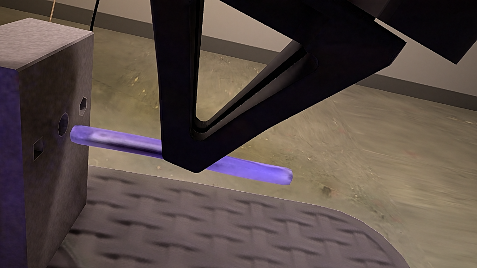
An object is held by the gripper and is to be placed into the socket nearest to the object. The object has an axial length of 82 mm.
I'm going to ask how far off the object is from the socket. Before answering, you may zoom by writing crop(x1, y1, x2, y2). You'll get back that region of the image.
crop(30, 50, 170, 190)
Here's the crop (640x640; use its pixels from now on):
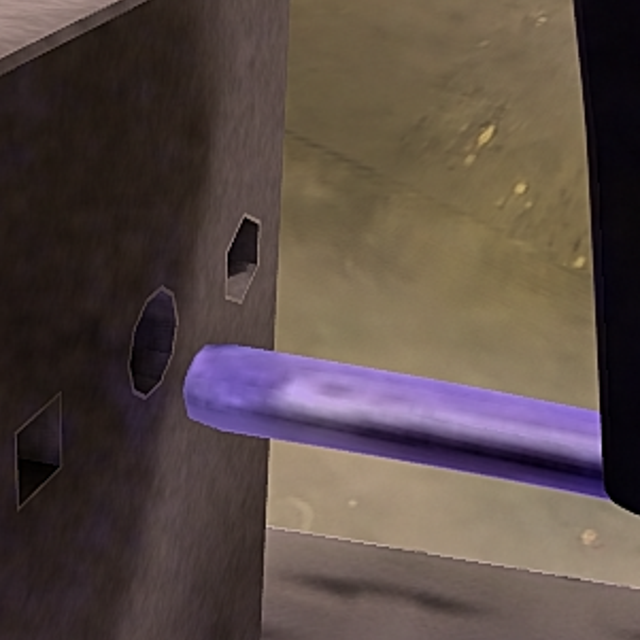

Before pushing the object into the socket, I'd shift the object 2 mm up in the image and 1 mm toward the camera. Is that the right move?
Yes. It's already straight, so go ahead.

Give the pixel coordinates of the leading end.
(191, 380)

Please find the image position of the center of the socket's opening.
(153, 342)

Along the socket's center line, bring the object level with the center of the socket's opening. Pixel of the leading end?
(153, 373)
